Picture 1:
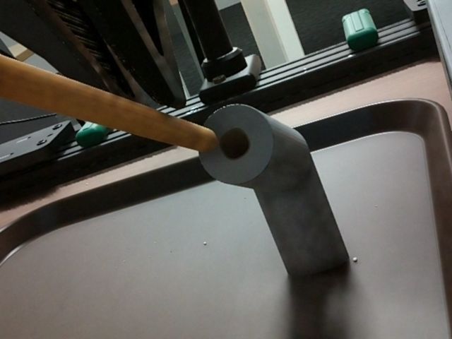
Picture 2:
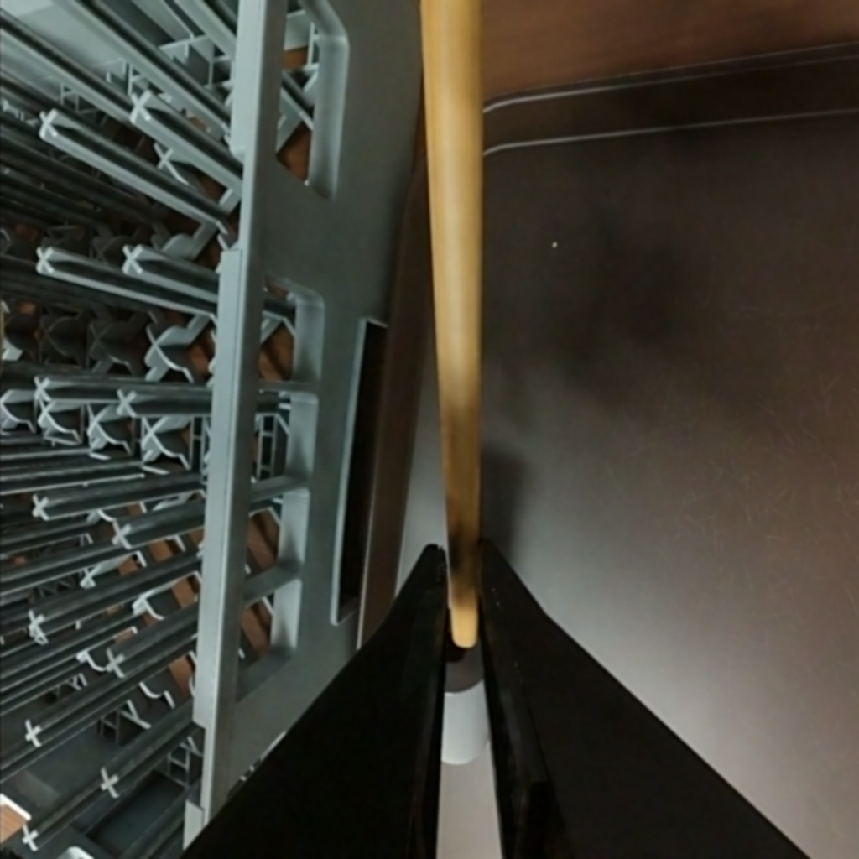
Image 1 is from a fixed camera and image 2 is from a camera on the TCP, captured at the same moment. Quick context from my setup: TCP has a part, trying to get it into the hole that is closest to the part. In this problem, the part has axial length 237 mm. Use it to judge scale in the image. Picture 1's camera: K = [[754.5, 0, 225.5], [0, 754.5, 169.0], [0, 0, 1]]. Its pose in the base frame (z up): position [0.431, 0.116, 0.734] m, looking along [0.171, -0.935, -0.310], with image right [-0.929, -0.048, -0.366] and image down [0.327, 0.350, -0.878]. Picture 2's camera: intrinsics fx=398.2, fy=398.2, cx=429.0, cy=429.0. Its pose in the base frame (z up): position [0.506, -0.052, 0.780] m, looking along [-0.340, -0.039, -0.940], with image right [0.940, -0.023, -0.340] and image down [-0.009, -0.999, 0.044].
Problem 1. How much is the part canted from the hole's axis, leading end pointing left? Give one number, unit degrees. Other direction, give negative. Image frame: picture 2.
0

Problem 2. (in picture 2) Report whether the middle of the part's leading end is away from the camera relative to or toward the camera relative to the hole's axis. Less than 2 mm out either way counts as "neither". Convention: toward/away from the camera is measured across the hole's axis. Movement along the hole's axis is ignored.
Toward

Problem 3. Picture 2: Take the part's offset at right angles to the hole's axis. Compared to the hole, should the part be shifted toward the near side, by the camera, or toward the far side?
Toward the far side, 2.9 mm.

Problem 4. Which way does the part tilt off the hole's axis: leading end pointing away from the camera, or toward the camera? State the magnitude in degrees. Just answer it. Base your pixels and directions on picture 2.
0°

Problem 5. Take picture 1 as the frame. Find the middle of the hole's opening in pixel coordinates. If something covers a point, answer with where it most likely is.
(234, 144)

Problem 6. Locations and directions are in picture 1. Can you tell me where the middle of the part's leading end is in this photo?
(208, 141)

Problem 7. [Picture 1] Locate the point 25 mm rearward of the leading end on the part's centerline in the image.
(177, 131)

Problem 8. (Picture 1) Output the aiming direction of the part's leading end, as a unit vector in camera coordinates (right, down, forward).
[0.34, 0.08, 0.94]

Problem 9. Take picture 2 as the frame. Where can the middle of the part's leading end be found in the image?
(465, 636)

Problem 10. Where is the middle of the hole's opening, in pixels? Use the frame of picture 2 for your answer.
(450, 647)

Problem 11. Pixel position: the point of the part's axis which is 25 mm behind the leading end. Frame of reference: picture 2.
(463, 583)

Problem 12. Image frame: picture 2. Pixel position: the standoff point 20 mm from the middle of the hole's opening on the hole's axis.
(447, 609)

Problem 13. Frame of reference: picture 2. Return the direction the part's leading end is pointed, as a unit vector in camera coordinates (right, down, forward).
[0.06, 0.84, 0.54]

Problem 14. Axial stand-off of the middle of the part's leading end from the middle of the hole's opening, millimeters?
10.6 mm

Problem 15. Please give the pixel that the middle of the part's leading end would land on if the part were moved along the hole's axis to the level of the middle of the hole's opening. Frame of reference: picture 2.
(465, 655)

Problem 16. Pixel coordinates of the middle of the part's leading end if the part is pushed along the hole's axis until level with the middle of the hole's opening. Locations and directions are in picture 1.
(219, 145)
